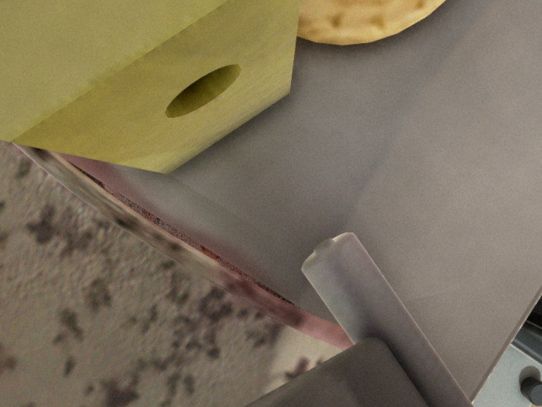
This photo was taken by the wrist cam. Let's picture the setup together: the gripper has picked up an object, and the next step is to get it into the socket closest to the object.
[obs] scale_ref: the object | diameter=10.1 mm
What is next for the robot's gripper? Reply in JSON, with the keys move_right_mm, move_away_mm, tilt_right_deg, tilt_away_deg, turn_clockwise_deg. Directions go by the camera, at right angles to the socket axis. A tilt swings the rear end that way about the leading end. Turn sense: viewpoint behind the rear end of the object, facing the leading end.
{"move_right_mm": -1.9, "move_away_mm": 7.0, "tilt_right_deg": -1, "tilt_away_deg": -1, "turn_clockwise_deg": 0}

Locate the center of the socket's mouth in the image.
(204, 92)

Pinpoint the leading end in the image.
(322, 243)

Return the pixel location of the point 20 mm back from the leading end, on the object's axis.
(392, 344)

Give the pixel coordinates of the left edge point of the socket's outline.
(166, 116)

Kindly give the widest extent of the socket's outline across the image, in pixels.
90

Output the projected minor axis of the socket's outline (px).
25

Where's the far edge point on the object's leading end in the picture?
(319, 240)

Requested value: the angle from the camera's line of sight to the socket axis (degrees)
74

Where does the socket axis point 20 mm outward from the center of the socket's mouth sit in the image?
(270, 188)

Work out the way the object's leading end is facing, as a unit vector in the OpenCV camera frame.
[-0.57, -0.82, -0.07]

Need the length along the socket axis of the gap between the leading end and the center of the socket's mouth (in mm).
32.0

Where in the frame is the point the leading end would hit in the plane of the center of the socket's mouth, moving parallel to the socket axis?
(206, 74)
